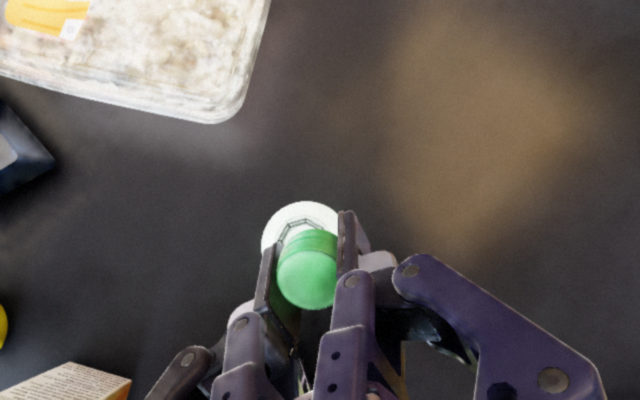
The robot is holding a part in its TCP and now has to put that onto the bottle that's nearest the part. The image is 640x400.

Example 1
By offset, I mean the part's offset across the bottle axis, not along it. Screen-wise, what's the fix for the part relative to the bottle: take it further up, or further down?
Take it further up on the screen.
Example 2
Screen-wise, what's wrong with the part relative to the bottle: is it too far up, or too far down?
It's too far down on the screen.
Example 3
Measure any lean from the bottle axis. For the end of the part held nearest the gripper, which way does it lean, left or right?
left
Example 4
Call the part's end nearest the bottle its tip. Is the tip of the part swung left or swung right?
It's swung right.
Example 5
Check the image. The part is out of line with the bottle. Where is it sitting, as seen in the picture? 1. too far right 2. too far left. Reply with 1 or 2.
1
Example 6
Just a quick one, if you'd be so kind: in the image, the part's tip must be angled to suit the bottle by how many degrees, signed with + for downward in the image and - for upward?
+24.7°
